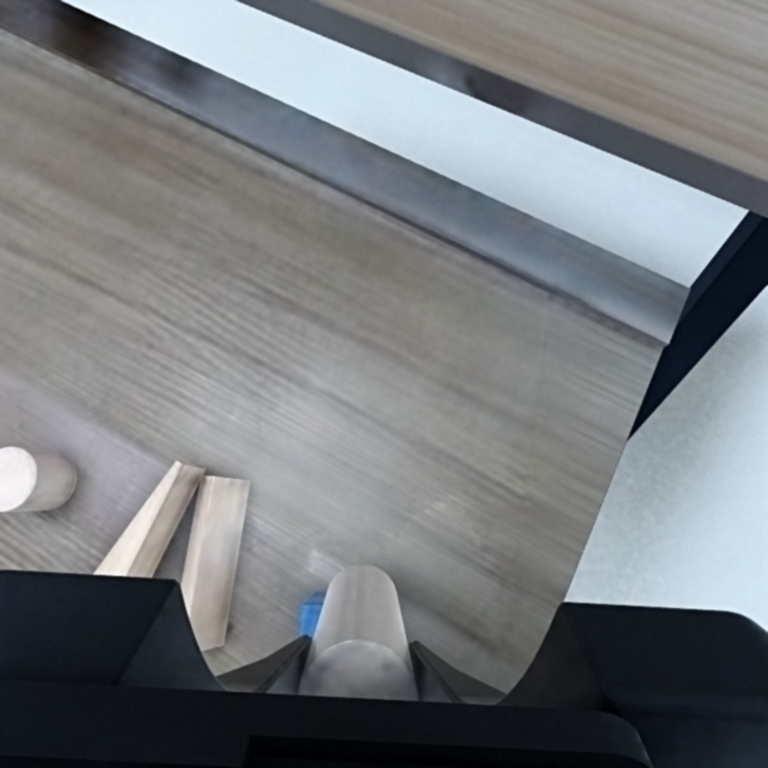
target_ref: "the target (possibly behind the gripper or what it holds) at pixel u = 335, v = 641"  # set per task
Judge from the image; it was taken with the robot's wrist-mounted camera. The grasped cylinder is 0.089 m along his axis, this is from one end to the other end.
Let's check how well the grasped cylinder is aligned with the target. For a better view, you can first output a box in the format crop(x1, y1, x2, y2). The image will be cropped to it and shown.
crop(270, 430, 560, 720)
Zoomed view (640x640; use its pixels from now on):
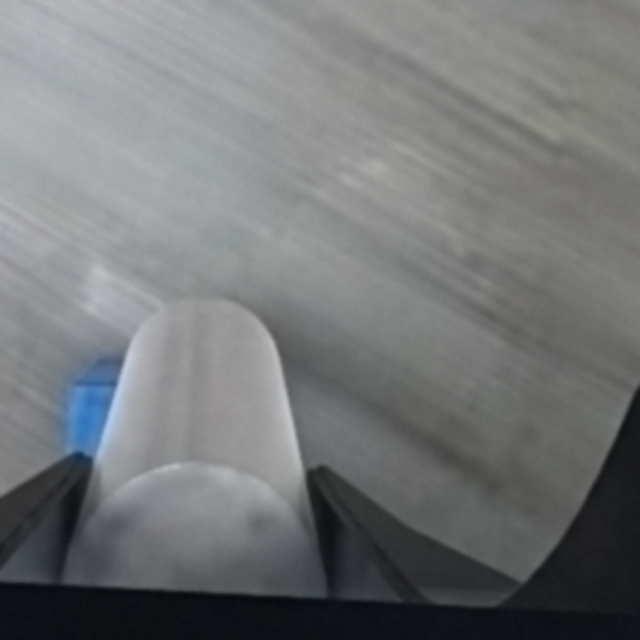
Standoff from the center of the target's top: 4.7 mm
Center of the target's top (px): [143, 466]
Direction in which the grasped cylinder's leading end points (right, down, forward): [-0.03, 0.14, 0.99]
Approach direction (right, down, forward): [0.04, 0.23, 0.97]
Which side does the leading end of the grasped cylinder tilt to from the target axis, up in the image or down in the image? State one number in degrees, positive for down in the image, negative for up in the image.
-5
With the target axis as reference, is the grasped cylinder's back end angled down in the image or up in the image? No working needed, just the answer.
Down
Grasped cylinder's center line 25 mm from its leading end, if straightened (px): [190, 404]
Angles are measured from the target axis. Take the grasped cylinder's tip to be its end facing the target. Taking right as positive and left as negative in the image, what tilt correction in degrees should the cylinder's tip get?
4°
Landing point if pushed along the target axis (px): [204, 372]
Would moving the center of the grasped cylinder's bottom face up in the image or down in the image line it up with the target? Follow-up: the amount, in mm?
Down, 16.5 mm
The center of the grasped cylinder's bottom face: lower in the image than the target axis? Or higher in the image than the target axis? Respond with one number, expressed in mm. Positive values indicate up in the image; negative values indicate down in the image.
16.5
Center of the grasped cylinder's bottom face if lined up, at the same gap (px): [140, 473]
